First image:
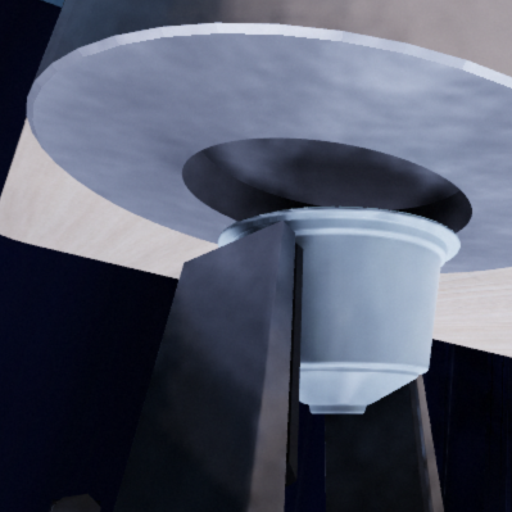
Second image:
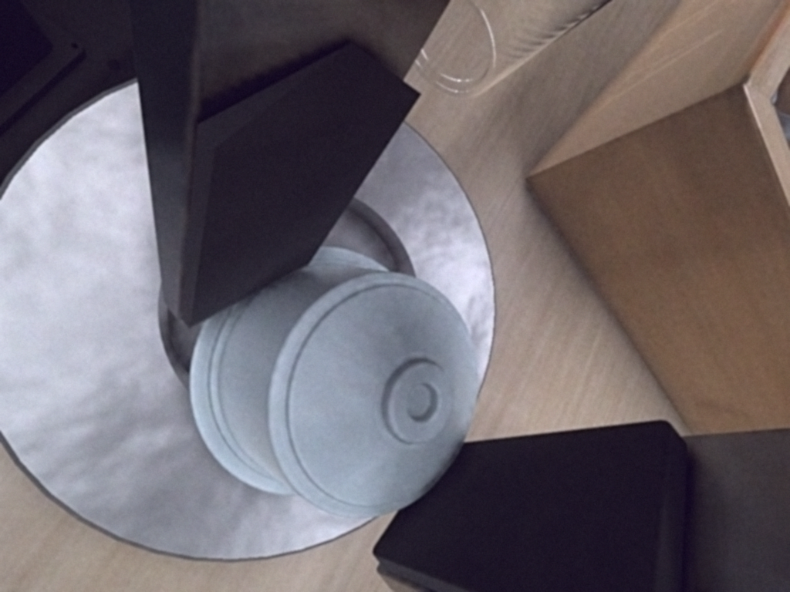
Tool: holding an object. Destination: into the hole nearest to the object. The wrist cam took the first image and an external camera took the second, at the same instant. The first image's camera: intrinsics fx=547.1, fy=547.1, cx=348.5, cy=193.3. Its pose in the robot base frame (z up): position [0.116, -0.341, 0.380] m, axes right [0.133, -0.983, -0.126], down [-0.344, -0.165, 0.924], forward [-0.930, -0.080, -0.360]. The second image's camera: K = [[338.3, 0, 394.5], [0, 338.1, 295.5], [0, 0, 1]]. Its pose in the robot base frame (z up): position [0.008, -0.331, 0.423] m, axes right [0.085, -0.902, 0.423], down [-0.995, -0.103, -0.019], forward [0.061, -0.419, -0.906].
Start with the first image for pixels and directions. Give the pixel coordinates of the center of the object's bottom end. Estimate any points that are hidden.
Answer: [339, 243]
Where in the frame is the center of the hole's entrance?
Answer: [326, 204]
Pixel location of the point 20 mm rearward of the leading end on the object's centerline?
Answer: [338, 332]
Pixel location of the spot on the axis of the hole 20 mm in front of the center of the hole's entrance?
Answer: [312, 299]
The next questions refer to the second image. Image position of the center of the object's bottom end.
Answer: [328, 366]
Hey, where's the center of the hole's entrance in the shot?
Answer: [309, 307]
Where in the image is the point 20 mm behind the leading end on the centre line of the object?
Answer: [369, 381]
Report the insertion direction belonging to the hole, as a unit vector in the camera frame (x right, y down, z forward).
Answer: [-0.42, 0.02, 0.91]
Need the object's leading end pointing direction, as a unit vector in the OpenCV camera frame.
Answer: [-0.53, 0.04, 0.85]
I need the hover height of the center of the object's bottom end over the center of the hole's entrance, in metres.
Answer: 0.0041
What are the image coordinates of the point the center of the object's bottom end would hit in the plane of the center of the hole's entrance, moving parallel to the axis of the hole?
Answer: [324, 363]
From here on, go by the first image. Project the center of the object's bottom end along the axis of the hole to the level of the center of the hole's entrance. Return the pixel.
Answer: [341, 226]
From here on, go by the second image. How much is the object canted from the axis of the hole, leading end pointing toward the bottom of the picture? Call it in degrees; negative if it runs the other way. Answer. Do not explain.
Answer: +1
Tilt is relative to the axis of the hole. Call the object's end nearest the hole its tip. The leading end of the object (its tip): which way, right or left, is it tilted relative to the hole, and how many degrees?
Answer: Left, 7°
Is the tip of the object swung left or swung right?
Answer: It's swung left.
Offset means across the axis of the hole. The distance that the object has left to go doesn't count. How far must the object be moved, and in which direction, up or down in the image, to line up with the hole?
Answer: 13.4 mm up
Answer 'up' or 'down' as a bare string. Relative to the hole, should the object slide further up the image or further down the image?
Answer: up
